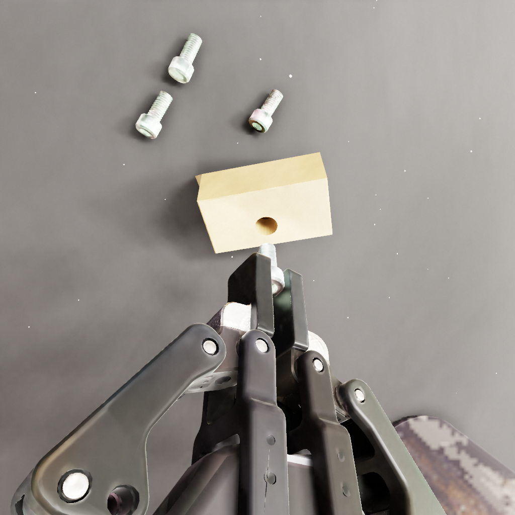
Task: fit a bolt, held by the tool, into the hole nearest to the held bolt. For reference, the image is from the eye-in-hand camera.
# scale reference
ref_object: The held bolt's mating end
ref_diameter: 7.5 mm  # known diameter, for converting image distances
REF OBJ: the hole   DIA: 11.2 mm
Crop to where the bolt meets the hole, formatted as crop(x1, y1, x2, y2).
crop(200, 180, 300, 280)
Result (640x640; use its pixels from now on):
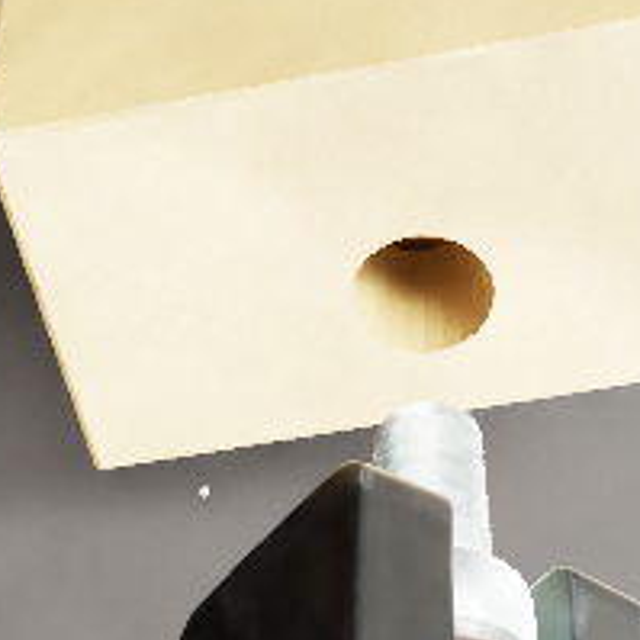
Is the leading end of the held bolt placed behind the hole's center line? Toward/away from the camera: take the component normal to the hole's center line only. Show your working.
Leading end at (427, 443), hole at (422, 295)
Gap along the axis ≈ 21.9 mm
Pushed straight in, it lands at (418, 259)
Its miss has a component of 36.6 px toward the viewer
Scale that way ≈ 10.53 px/mm
Offset = 36.6 / 10.53 = 3.5 mm
Final answer: no
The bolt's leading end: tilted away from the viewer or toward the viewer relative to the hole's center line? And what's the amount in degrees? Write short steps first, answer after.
If it were straight, the bolt would be seen about 40° from end-on
It's seen about 42° from end-on
Its back end leans 42 - 40 = 2° away from the viewer, so its leading end points toward the viewer
Final answer: toward, 2°
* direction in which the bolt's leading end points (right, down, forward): [-0.03, -0.68, 0.74]
